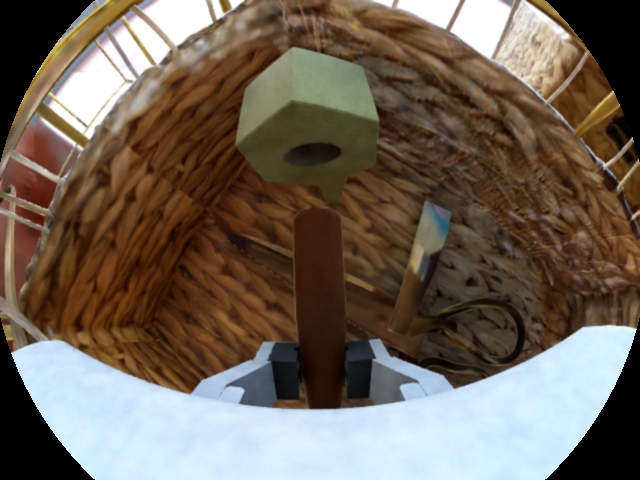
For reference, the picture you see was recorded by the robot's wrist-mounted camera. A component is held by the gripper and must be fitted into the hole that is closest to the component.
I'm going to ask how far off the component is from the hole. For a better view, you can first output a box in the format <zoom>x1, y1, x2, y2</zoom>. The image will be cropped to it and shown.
<zoom>180, 50, 560, 430</zoom>
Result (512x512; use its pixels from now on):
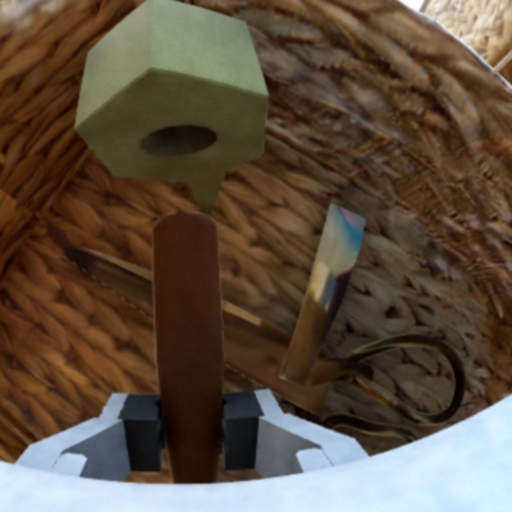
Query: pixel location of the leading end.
(183, 213)
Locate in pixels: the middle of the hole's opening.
(177, 141)
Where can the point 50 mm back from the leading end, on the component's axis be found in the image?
(190, 397)
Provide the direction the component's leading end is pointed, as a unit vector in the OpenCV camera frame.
[-0.03, -1.00, -0.04]
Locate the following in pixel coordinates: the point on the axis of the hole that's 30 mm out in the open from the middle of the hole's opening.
(183, 238)
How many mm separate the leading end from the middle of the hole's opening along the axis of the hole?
25 mm
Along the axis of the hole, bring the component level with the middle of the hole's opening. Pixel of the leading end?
(178, 133)
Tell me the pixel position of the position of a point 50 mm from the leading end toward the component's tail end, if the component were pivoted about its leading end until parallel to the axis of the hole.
(197, 416)
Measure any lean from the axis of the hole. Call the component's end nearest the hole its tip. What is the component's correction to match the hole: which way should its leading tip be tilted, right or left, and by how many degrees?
Left, 2 degrees
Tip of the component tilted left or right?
Right
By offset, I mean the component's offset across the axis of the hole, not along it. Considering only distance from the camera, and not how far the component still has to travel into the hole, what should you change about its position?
Move it farther from the camera
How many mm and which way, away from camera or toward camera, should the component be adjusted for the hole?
4 mm away from the camera.
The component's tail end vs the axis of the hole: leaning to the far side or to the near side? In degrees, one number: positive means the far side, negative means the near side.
+15
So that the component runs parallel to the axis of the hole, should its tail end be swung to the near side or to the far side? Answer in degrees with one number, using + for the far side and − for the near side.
-15
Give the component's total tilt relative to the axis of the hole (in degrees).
15°
